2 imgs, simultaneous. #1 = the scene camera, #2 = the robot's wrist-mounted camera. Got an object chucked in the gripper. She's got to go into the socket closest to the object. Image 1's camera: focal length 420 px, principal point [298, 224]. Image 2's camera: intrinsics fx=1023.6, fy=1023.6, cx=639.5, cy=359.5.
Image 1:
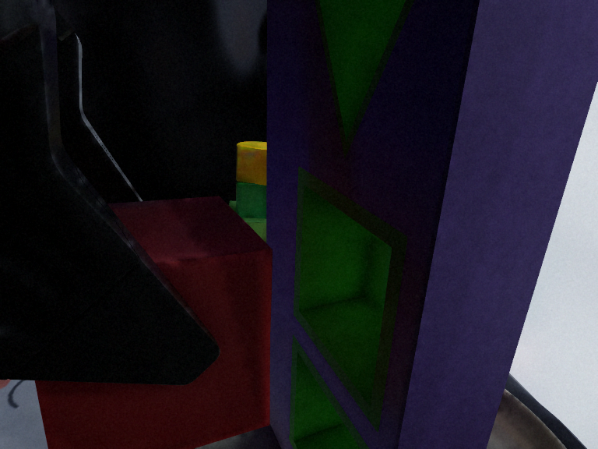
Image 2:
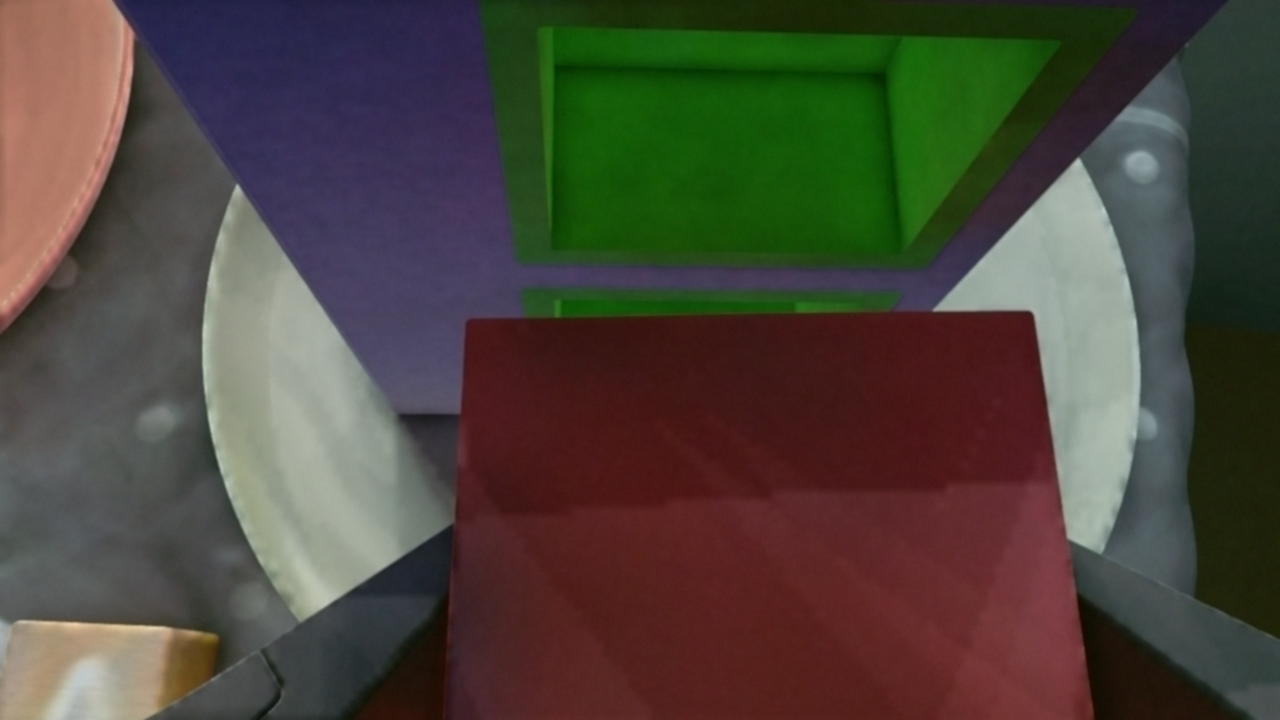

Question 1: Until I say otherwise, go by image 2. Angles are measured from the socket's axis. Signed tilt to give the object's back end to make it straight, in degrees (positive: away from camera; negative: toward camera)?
+2°
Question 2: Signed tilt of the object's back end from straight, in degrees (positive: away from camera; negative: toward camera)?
-2°
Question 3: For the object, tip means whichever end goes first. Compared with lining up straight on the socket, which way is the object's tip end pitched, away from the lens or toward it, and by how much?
Away from the lens, 2°
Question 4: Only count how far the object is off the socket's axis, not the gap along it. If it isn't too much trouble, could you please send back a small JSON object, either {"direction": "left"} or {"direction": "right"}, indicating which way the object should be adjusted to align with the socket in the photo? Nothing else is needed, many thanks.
{"direction": "right"}
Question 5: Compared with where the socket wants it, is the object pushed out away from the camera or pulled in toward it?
Pulled in
